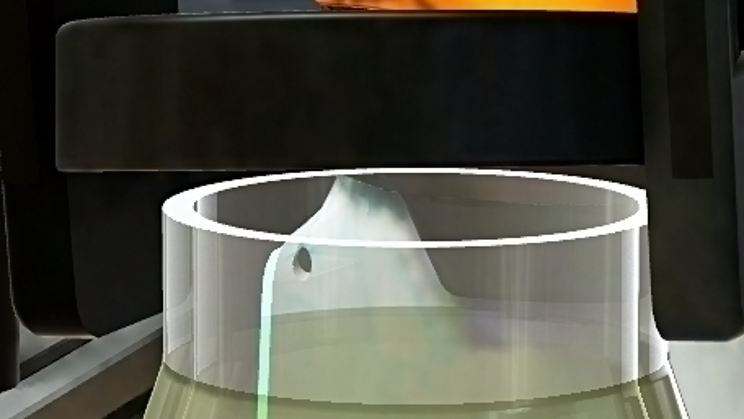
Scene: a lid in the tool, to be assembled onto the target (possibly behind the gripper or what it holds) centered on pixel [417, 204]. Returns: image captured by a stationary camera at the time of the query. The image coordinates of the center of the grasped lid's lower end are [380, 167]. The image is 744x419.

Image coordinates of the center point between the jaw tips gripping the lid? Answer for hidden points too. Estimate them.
[410, 350]
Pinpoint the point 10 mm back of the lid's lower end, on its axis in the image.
[379, 39]
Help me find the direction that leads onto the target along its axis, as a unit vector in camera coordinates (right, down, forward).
[-0.01, 0.99, 0.13]
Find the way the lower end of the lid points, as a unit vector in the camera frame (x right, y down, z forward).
[0.01, 1.00, -0.01]
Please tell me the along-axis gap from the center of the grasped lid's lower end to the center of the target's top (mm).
4
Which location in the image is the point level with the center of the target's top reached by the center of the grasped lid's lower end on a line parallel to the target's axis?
[380, 217]
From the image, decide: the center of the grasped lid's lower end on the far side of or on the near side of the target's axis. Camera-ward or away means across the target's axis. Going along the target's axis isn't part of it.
near side
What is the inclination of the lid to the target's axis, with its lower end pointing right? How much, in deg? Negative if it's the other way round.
0.6
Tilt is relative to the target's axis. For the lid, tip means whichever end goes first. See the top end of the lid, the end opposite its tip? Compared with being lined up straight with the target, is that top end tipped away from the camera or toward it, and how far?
Away from the camera, 8.2 degrees.
